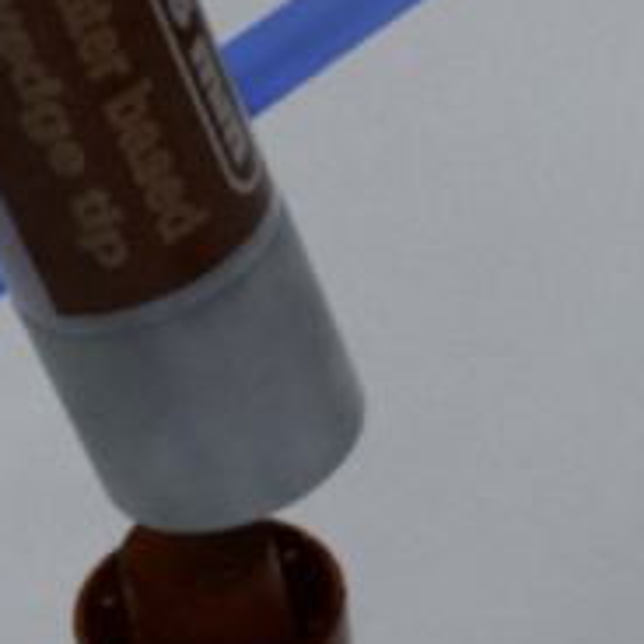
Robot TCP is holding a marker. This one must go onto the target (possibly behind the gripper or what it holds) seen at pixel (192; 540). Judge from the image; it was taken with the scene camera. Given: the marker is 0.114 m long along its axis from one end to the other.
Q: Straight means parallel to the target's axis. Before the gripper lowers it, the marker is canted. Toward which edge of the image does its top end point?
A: Left
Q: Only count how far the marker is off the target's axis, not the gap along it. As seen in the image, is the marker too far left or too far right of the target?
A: Too far right
